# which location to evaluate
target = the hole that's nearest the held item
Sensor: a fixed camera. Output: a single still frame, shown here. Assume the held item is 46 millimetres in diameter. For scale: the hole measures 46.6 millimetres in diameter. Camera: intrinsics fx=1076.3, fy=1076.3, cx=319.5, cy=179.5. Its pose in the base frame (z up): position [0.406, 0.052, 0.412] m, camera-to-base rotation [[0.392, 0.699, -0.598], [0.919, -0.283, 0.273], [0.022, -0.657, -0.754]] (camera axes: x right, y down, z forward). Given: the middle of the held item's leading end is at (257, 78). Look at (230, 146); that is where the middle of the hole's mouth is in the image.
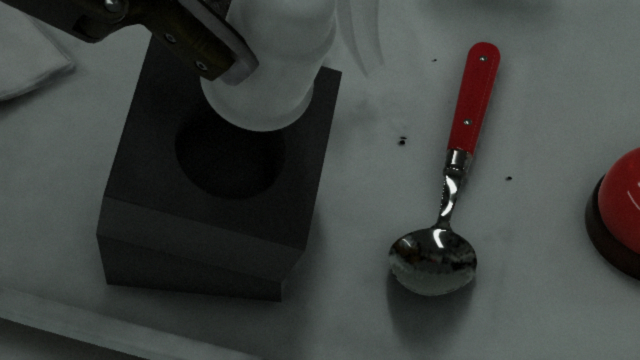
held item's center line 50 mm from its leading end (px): (285, 16)
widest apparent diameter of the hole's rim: 113 px
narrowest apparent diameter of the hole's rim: 100 px
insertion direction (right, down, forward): [-0.25, 0.38, 0.89]
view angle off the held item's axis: 29°
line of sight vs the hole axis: 26°
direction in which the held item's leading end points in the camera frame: [-0.25, 0.37, 0.90]
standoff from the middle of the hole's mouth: 27.3 mm
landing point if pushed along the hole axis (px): (244, 108)
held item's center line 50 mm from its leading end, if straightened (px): (284, 14)
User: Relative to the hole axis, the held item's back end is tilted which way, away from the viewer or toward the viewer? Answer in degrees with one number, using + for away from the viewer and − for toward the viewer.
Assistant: -1
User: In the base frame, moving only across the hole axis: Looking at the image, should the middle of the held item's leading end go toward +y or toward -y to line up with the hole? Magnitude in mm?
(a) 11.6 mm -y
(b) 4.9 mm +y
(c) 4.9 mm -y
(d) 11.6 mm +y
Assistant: a
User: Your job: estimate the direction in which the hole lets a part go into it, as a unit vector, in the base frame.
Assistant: [-0.37, -0.09, -0.92]
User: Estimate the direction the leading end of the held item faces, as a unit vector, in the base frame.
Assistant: [-0.38, -0.09, -0.92]
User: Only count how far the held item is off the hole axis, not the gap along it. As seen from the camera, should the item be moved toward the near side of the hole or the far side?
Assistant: near
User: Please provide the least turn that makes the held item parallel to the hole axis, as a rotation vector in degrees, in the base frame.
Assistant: [0, -1, 0]
